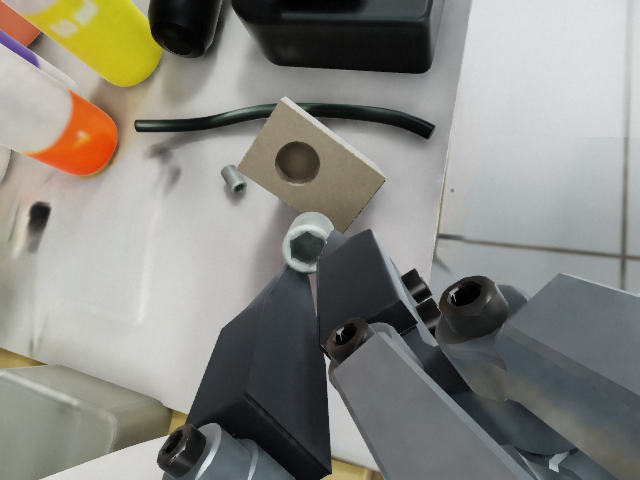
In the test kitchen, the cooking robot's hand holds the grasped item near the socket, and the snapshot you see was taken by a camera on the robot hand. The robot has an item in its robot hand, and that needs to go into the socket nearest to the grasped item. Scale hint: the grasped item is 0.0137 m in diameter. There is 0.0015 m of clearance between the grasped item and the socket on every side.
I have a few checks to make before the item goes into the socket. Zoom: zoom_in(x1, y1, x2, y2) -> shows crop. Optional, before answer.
zoom_in(200, 110, 380, 290)
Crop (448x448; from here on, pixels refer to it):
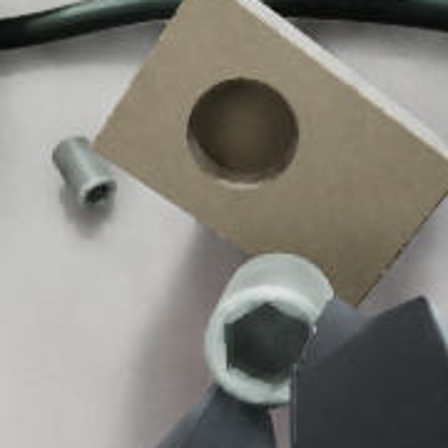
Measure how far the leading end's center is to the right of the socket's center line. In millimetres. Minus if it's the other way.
5
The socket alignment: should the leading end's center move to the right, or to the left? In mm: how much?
5 mm left
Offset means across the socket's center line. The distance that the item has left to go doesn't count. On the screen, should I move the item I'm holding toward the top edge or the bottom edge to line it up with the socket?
top
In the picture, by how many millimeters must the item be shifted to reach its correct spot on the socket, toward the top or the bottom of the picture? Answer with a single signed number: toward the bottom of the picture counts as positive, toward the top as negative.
-15 mm
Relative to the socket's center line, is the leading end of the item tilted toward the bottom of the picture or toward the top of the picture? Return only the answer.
Down
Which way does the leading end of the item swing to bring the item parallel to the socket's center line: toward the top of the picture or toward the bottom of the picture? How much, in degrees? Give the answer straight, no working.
6 degrees up
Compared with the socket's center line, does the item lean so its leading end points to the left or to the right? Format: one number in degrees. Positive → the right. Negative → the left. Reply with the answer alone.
4
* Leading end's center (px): (279,306)
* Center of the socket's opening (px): (242,135)
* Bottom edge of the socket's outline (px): (244,190)
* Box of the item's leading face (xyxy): [224, 251, 335, 359]
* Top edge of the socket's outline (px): (241,77)
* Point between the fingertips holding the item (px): (295,348)
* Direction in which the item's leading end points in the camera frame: [0.05, -0.29, 0.96]
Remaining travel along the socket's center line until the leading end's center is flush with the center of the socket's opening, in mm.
Unclear from nearly end-on: roughly 20 to 35 mm. A side view would settle it.
